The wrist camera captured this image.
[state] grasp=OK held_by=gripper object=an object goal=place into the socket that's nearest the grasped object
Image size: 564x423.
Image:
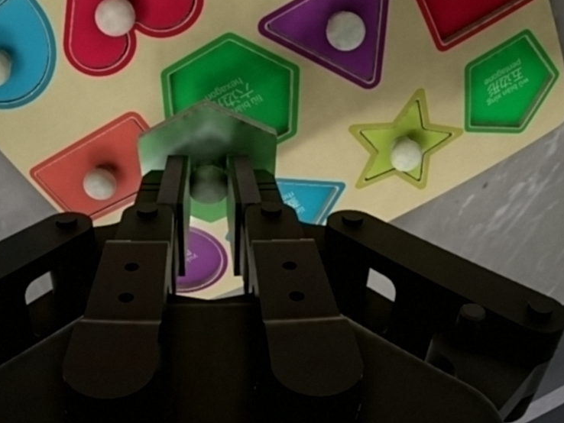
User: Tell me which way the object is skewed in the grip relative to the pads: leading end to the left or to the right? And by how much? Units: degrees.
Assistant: 0°

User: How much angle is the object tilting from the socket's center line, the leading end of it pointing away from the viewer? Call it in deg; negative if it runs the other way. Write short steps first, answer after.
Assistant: If it were straight, the object would be seen about 36° from end-on
It's seen about 39° from end-on
Its back end leans 39 - 36 = 3° away from the viewer, so its leading end points toward the viewer
So: -3

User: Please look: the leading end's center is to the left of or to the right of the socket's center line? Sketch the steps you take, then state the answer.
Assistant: Leading end at (208, 163), socket at (231, 104)
Gap along the axis ≈ 29.1 mm
Pushed straight in, it lands at (209, 117)
Its miss has a component of 22.3 px to the left
Scale that way ≈ 2.67 px/mm
Offset = 22.3 / 2.67 = 8.4 mm
So: left

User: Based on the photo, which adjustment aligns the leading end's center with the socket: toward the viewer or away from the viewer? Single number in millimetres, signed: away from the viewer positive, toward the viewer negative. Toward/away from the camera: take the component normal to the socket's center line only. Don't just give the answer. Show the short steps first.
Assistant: Leading end at (208, 163), socket at (231, 104)
Gap along the axis ≈ 29.1 mm
Pushed straight in, it lands at (209, 117)
Its miss has a component of 13.5 px away from the viewer
Scale that way ≈ 2.3 px/mm
Offset = 13.5 / 2.3 = 5.9 mm
So: -5.9
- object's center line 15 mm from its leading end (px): (208, 194)
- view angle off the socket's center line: 29°
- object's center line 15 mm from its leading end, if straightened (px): (207, 192)
